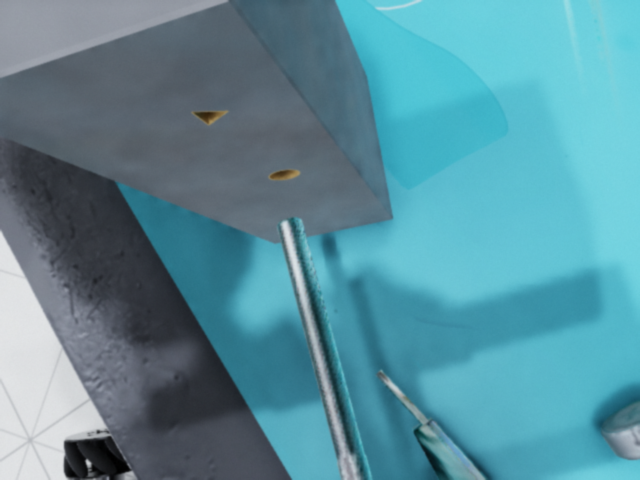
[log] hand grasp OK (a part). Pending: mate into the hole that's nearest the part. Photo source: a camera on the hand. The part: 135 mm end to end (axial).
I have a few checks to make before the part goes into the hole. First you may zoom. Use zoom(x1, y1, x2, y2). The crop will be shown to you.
zoom(180, 130, 460, 410)
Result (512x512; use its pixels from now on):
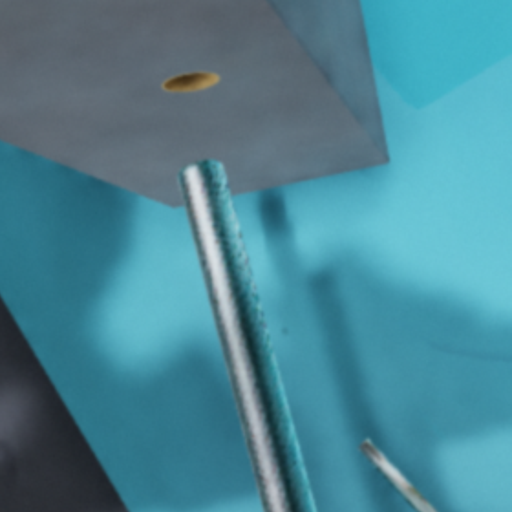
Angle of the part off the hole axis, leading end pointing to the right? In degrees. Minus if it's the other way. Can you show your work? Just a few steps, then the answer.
Leading end at (198, 166)
30 mm back along its center line: (269, 435)
If it were straight, that would be at (238, 441)
The difference has a component of 31.0 px to the right
At about 9.56 px/mm, that's 31.0 / 9.56 = 3.2 mm
Its rear end leans asin(3.2 / 30) = 6° that way, so its leading end points to the left
Final answer: -6
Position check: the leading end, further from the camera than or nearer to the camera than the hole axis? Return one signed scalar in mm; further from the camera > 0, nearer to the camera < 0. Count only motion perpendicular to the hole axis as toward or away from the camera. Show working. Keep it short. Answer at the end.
Leading end at (198, 166), hole at (190, 82)
Gap along the axis ≈ 10.9 mm
Pushed straight in, it lands at (185, 73)
Its miss has a component of 9.7 px nearer to the camera
Scale that way ≈ 2.84 px/mm
Offset = 9.7 / 2.84 = 3.4 mm
Final answer: -3.4
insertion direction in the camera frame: [-0.15, -0.97, 0.19]
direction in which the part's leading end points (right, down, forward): [-0.26, -0.94, 0.21]
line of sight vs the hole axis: 71°
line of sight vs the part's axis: 75°
